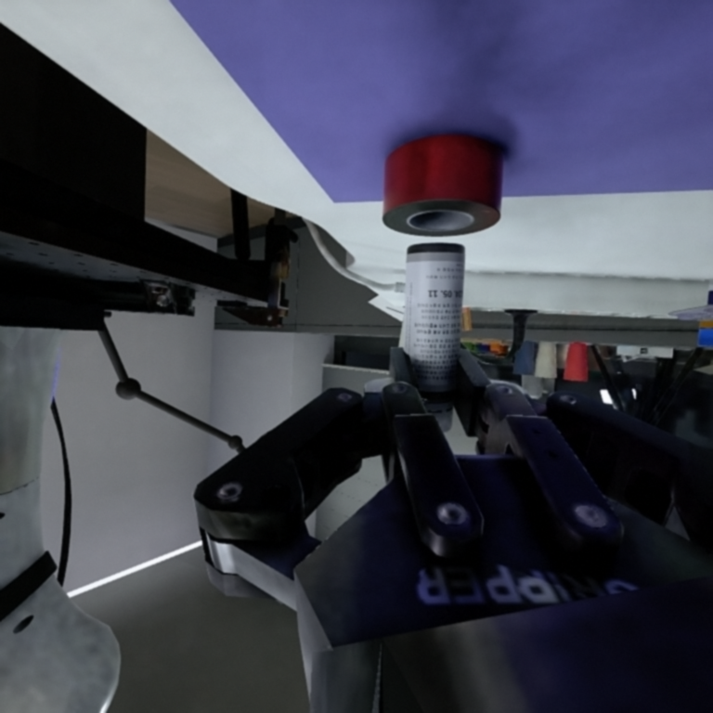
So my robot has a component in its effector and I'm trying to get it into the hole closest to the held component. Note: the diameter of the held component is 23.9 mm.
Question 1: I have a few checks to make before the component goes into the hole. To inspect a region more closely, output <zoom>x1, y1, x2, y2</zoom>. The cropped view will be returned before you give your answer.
<zoom>230, 120, 640, 530</zoom>
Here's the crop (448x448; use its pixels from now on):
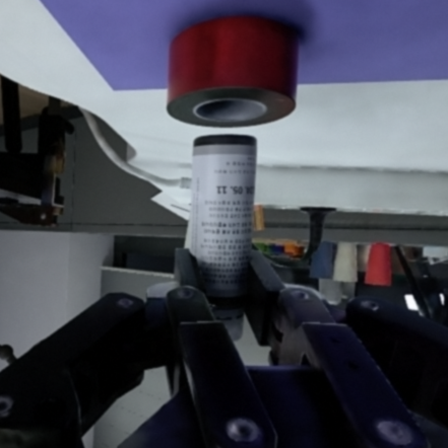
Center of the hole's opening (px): (229, 111)
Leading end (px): (225, 137)
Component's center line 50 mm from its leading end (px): (219, 267)
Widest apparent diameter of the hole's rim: 67 px
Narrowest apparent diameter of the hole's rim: 20 px
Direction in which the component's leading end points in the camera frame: [0.01, -0.98, -0.18]
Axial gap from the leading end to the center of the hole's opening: 15 mm
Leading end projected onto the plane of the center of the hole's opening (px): (227, 97)
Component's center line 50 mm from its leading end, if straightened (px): (217, 269)
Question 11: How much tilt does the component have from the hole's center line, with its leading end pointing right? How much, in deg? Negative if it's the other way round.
-1
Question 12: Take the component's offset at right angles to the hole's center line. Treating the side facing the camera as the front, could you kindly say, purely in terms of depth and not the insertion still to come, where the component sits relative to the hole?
In front of it
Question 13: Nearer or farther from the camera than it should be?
nearer
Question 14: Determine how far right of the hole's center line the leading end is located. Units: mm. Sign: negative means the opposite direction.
-1
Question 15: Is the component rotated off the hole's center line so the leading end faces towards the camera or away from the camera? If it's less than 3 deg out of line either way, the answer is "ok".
Towards
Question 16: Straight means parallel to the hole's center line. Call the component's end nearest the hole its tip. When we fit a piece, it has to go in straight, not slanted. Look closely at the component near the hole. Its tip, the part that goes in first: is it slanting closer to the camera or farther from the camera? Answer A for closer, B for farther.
A
